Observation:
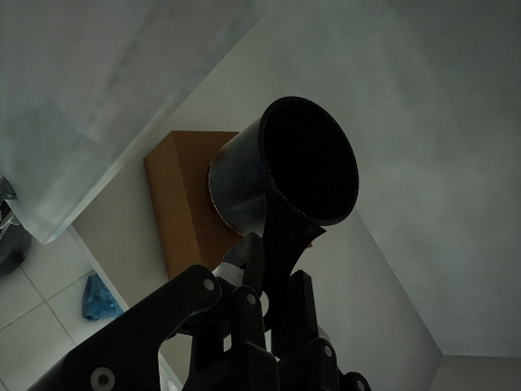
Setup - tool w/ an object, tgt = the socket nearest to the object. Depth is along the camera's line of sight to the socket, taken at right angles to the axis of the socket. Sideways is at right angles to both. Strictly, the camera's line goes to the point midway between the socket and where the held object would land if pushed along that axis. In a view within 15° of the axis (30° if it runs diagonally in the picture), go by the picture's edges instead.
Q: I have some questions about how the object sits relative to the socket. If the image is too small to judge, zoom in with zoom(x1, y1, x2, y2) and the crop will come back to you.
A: zoom(120, 70, 360, 310)
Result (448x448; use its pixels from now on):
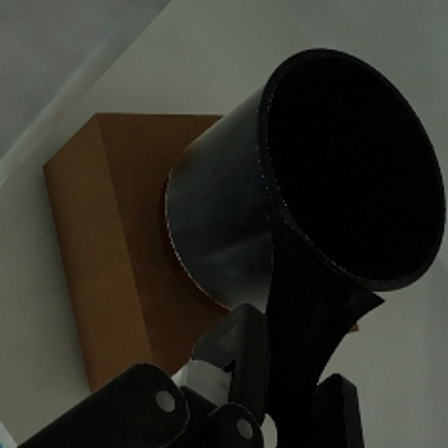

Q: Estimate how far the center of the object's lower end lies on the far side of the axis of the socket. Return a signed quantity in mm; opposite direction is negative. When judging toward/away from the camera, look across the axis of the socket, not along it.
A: -15.7

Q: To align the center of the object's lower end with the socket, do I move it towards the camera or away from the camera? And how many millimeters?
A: away, 15.7 mm
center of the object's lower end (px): (246, 223)
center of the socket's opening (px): (237, 231)
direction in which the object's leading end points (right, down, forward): [-0.59, 0.28, 0.75]
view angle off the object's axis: 40 degrees
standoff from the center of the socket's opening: 25.4 mm
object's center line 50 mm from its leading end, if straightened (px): (338, 176)
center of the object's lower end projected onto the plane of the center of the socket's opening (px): (209, 242)
